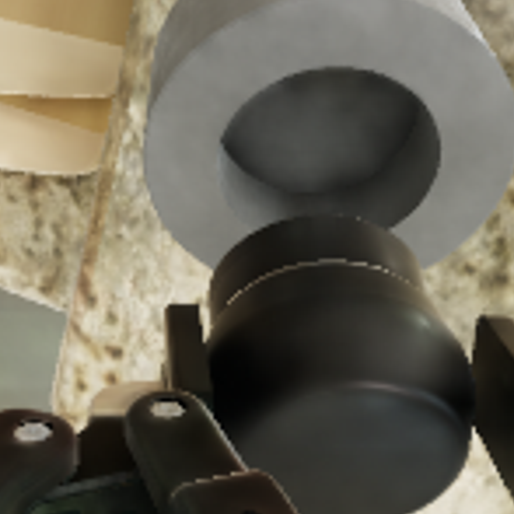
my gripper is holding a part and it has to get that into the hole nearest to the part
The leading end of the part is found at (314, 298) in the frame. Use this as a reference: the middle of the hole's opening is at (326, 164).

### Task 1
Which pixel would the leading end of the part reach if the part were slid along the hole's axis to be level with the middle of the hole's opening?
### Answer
(296, 186)

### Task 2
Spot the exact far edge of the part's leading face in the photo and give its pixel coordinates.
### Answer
(329, 371)

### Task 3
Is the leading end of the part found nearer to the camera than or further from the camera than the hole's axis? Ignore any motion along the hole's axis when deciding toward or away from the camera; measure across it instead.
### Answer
further

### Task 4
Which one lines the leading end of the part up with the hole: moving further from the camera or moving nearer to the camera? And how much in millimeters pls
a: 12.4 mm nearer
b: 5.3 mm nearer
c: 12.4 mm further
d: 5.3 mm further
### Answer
b

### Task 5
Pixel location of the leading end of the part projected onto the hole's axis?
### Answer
(350, 275)

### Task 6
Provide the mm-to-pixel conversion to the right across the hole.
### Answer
4.0

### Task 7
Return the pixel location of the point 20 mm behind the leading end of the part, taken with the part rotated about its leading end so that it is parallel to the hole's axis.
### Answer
(325, 369)
